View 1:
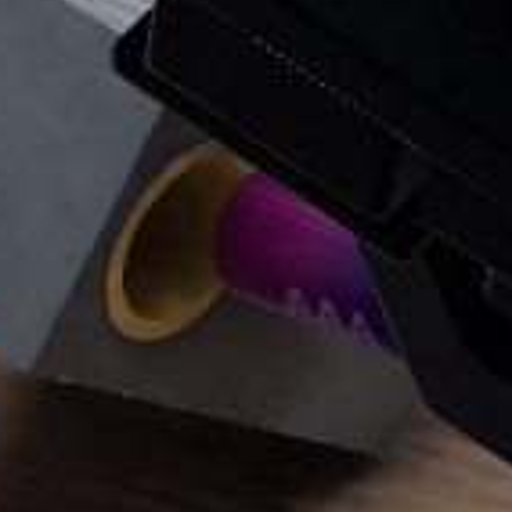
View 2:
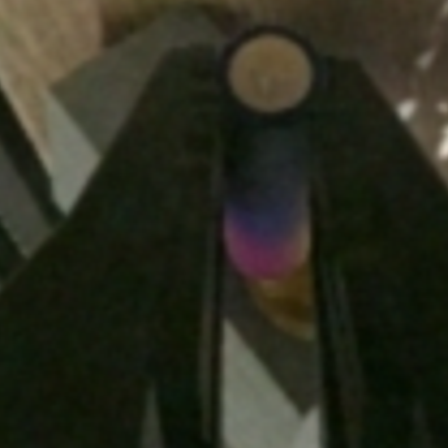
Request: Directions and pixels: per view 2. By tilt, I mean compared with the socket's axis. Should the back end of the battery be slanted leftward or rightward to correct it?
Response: It should be slanted rightward.
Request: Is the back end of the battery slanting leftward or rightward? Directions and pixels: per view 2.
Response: It slants leftward.
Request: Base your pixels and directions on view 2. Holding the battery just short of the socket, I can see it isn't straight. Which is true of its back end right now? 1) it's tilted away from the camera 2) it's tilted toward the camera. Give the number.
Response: 2
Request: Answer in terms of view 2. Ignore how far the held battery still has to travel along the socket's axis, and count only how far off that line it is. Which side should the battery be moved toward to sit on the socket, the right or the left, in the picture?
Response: right
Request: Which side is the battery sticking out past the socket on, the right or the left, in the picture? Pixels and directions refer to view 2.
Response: left
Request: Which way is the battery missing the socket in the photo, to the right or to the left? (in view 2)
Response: It's missing it to the left.
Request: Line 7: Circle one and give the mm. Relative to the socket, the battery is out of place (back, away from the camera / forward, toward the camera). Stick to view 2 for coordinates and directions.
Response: Back, away from the camera, 0.8 mm
